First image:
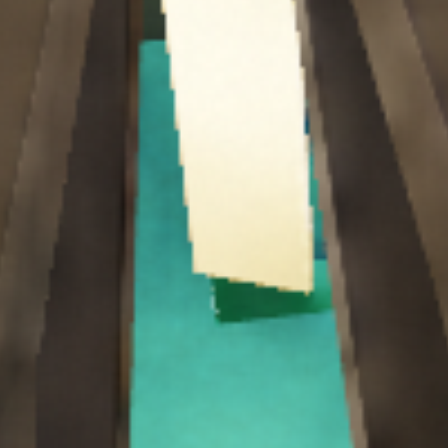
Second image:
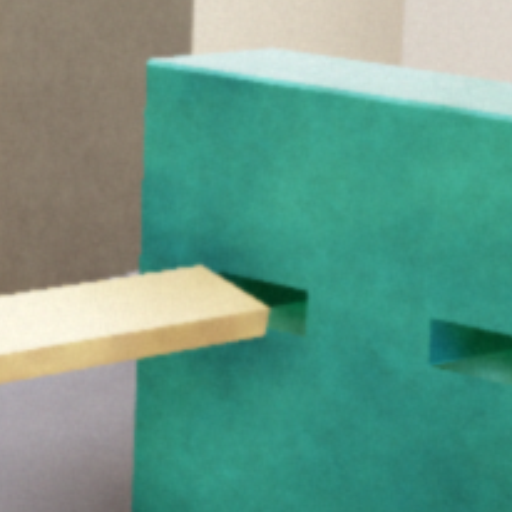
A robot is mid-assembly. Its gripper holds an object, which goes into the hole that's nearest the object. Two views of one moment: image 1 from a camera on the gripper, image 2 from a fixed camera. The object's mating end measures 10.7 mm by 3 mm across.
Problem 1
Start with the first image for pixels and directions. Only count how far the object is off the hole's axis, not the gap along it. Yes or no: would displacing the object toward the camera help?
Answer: No
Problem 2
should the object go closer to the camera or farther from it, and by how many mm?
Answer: farther from the camera, 1.5 mm
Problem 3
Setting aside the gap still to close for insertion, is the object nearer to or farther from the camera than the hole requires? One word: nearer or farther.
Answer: nearer
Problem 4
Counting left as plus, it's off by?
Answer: 2.0 mm
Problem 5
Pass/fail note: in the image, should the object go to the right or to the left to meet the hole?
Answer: To the right
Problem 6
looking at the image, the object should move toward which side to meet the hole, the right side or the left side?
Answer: the right side
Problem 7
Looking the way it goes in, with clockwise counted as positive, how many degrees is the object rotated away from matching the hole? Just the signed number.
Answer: +14
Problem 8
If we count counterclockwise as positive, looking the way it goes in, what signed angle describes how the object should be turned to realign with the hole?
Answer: 14°
